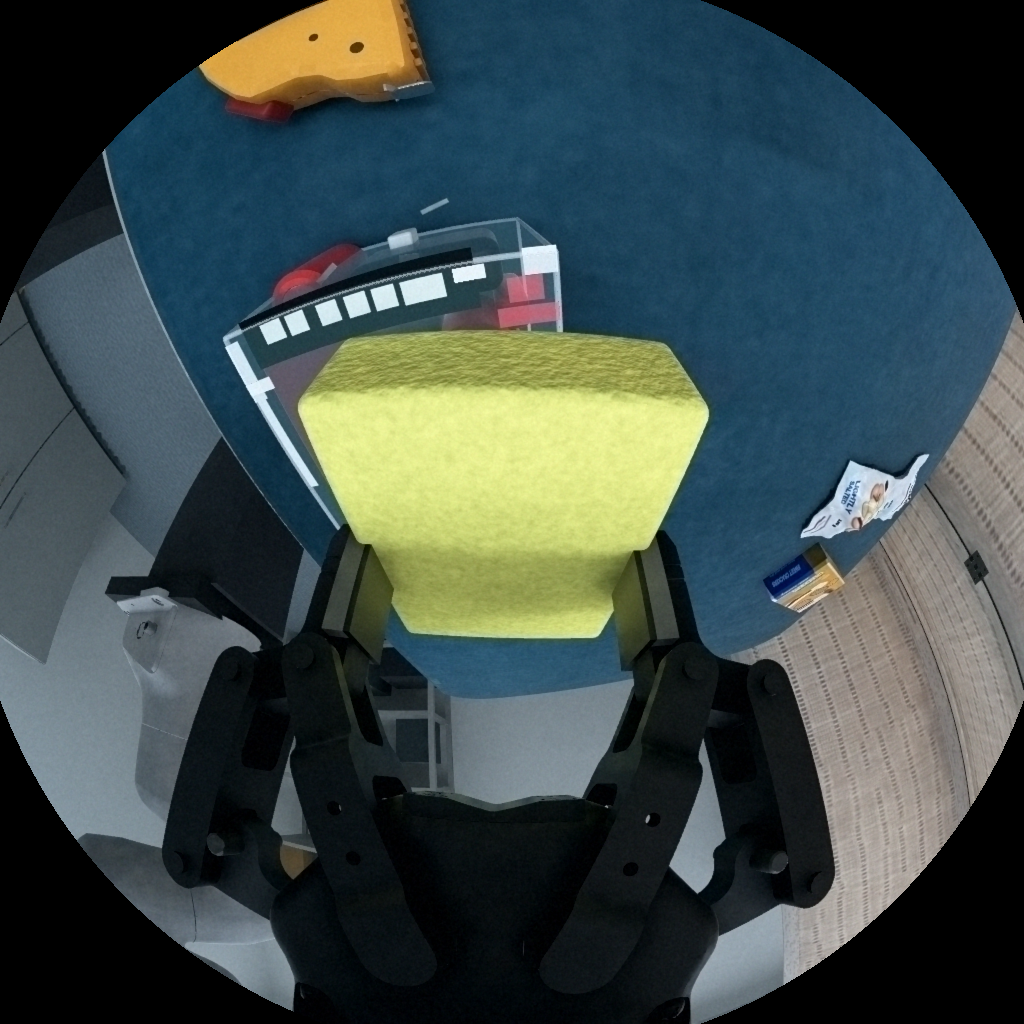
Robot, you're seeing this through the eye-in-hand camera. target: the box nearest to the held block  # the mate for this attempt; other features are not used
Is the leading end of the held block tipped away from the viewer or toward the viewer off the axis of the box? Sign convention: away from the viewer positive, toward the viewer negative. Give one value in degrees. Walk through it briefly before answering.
If it were straight, the held block would be seen about 46° from end-on
It's seen about 47° from end-on
Its rear end leans 47 - 46 = 1° away from the viewer, so its leading end points toward the viewer
Final answer: -1
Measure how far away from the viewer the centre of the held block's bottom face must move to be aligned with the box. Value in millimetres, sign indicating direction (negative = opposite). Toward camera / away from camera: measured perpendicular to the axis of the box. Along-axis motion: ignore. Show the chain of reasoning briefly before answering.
Leading end at (504, 489), box at (422, 457)
Gap along the axis ≈ 4.4 mm
Pushed straight on, it lands at (503, 478)
Its miss has a component of 21.8 px away from the viewer
Scale that way ≈ 2.58 px/mm
Offset = 21.8 / 2.58 = 8.4 mm
Final answer: -8.4
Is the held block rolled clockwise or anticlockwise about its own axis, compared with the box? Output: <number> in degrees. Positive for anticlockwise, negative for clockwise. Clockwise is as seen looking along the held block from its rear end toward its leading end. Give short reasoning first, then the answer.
Across its leading end, its midline runs from (388, 487) to (622, 492)
Matched to the box, that would run from (392, 497) to (625, 482)
So it's rolled about 7° clockwise
Final answer: -7
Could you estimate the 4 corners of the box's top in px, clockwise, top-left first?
(215, 331), (560, 237), (568, 545), (365, 570)
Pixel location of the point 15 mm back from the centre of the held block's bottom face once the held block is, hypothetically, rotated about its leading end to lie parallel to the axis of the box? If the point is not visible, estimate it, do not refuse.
(508, 531)
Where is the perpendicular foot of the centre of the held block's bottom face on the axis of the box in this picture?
(421, 467)
